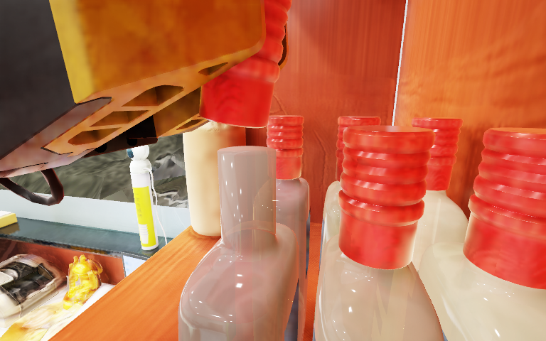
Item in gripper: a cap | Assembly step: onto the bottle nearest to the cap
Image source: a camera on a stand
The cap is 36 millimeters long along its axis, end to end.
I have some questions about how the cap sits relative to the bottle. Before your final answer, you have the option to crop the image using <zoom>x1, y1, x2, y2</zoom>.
<zoom>150, 40, 290, 180</zoom>
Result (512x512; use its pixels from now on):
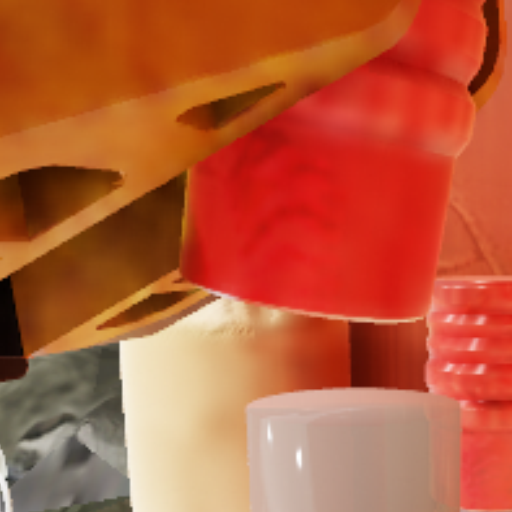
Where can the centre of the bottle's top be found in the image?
x=354, y=404
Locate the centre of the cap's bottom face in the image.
x=306, y=297
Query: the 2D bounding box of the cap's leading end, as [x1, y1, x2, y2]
[178, 272, 428, 325]
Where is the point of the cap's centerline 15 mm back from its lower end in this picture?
x=331, y=107
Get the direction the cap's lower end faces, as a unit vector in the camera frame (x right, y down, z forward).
[-0.18, 0.94, 0.30]
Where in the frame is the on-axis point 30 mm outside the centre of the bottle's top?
x=343, y=23
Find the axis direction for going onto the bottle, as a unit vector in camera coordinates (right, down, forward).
[0.00, 0.97, 0.25]
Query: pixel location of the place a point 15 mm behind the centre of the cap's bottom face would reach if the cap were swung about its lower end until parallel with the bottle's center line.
x=298, y=105
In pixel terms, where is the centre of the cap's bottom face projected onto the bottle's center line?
x=351, y=297
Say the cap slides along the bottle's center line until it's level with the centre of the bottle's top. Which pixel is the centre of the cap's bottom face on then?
x=311, y=403
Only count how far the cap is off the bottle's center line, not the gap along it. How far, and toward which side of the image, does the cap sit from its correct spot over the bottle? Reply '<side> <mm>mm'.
left 3.7mm
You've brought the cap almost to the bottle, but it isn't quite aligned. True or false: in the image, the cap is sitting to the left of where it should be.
True
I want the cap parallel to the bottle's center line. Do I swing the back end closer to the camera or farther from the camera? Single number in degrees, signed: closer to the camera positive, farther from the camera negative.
-5
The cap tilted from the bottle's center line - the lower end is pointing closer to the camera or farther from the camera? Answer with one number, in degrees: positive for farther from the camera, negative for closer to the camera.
5
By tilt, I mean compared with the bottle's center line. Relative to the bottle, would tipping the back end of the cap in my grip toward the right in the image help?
No
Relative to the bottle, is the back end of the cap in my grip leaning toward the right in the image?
Yes
